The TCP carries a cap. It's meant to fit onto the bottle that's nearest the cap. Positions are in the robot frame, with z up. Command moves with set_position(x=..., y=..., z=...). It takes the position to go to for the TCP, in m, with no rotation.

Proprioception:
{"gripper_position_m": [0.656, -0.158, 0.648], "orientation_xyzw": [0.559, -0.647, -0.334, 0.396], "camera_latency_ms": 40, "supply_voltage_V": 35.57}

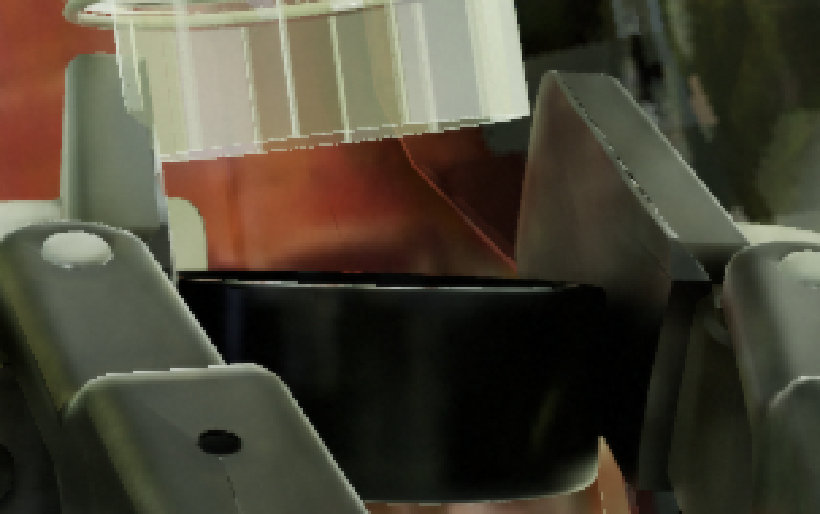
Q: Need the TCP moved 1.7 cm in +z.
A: set_position(x=0.656, y=-0.158, z=0.665)
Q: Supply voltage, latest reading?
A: 35.57 V
